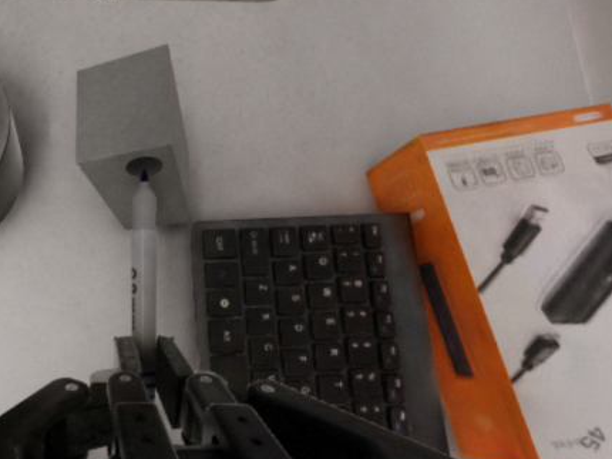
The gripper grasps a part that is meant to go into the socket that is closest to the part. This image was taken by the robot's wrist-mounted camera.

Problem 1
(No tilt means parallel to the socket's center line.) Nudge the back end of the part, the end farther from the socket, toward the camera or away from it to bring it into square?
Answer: Toward the camera
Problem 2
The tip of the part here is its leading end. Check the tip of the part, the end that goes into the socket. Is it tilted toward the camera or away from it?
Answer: Toward the camera
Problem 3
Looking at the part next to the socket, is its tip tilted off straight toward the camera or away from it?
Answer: Its tip is tilted off toward the camera.
